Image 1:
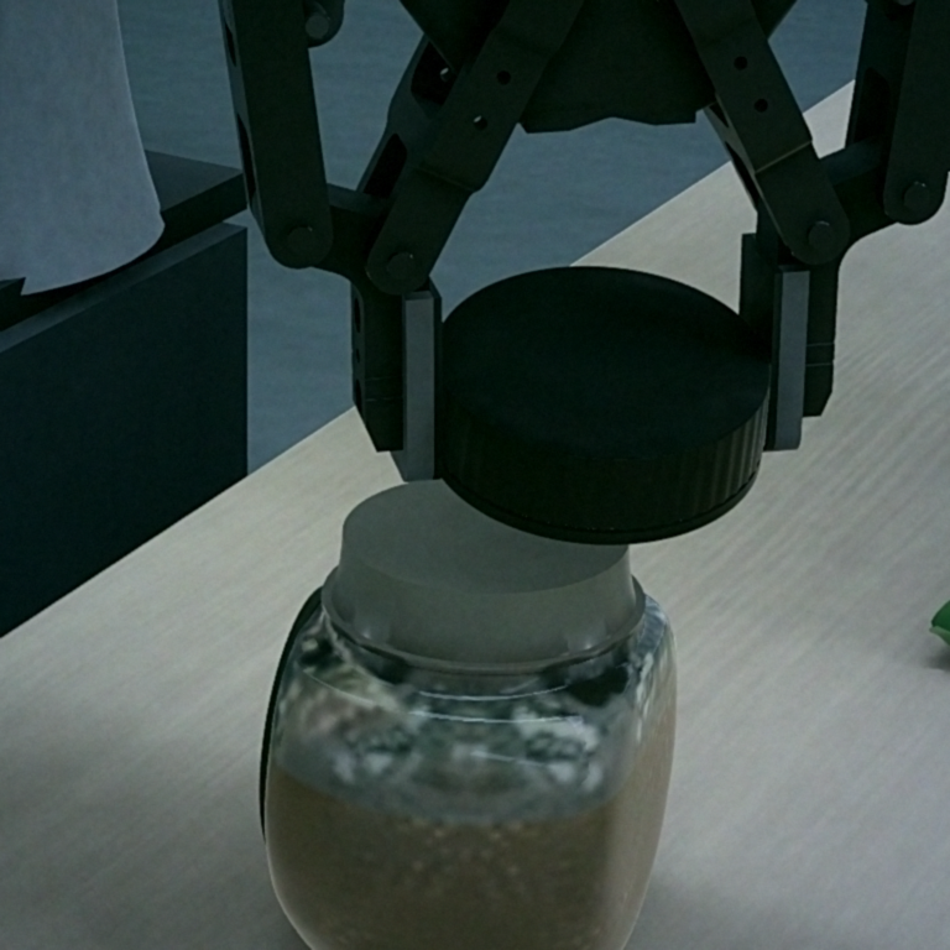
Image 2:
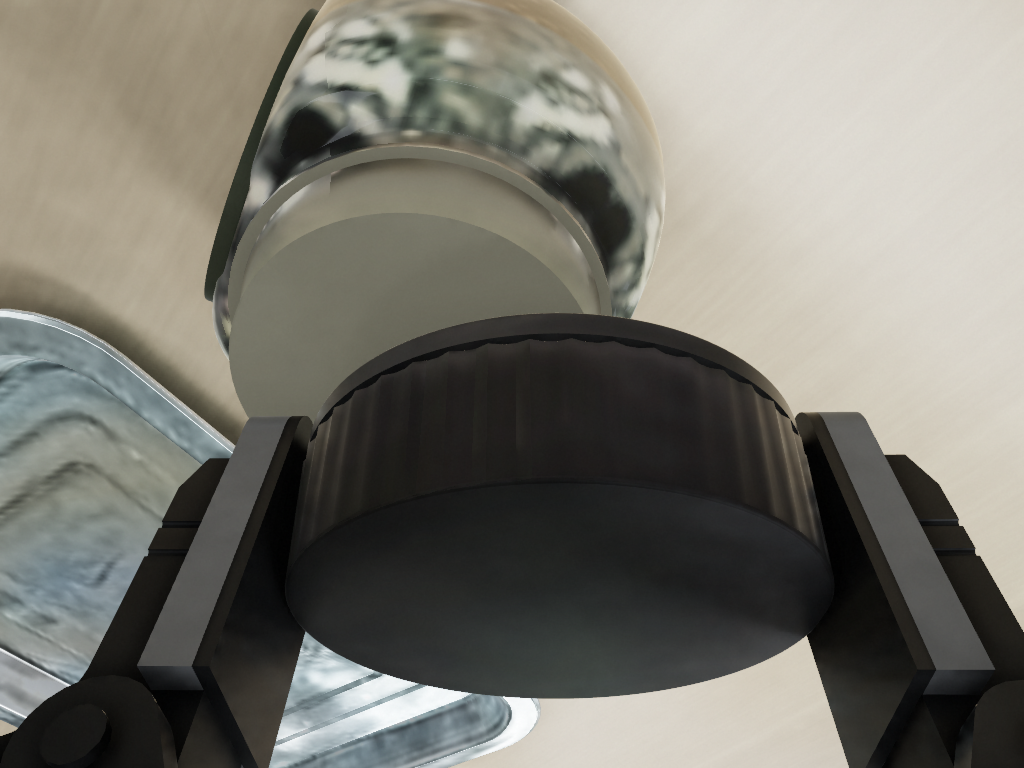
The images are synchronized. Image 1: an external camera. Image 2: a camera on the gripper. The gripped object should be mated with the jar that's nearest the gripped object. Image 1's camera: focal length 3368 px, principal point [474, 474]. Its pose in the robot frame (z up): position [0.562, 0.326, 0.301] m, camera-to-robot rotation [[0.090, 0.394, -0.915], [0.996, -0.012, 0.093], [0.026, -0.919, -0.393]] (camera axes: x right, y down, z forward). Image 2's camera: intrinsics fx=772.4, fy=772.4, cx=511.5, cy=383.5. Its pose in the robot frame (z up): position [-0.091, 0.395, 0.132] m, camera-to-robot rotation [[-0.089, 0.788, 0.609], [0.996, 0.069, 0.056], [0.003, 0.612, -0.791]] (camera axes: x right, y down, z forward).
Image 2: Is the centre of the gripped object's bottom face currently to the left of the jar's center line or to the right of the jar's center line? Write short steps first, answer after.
Leading end at [551, 476], jar at [415, 381]
Gap along the axis ≈ 18.3 mm
Pushed straight on, it lands at [545, 391]
Its miss has a component of 130.7 px right
Scale that way ≈ 6.62 px/mm
Offset = 130.7 / 6.62 = 19.7 mm
=> Right
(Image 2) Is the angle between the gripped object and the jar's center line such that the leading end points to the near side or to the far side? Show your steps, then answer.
Leading end at [551, 476]
10 mm back along its center line: [552, 544]
If it were straight, that would be at [554, 533]
The difference has a component of 13.0 px to the far side
At about 5.42 px/mm, that's 13.0 / 5.42 = 2.4 mm
Its back end leans asin(2.4 / 10) = 14° that way, so its leading end points to the near side
=> Near side
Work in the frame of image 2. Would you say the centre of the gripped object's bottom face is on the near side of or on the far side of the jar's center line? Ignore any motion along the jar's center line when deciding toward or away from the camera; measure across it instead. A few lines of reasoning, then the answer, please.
Image 2: leading end at [551, 476], jar at [415, 381]
Image 1: leading end at [593, 442], jar at [486, 532]
Let g be the gap along the axis, d the offset away from image 2's camera, and s the offset to the right in image 2
s ≈ 19.8 mm
In image 2 it looks 9.7 mm out along the axis: 0.62 g + 0.78 d - 0.11 s = 9.7
In image 1 it looks 17.5 mm out along the axis: 0.91 g - 0.4 d + 0.05 s = 17.5
Solving: g = 18.4 mm, d = 0.6 mm
=> Far side
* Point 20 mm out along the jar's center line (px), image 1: [489, 434]
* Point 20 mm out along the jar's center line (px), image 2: [400, 475]
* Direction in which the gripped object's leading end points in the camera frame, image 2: [0.01, -0.78, 0.62]
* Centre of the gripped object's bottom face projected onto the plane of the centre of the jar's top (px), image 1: [589, 531]
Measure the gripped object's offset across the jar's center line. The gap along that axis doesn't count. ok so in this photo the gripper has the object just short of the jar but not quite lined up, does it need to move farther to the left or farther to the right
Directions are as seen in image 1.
farther to the left
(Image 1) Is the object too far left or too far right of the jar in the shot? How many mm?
Right, 19.6 mm
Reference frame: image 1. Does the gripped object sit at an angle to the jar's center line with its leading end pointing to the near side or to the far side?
Far side
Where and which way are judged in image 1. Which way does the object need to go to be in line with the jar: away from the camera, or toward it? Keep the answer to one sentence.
It needs to go toward the camera.
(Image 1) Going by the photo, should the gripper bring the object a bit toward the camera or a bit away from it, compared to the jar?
A bit toward the camera, 2.3 mm.
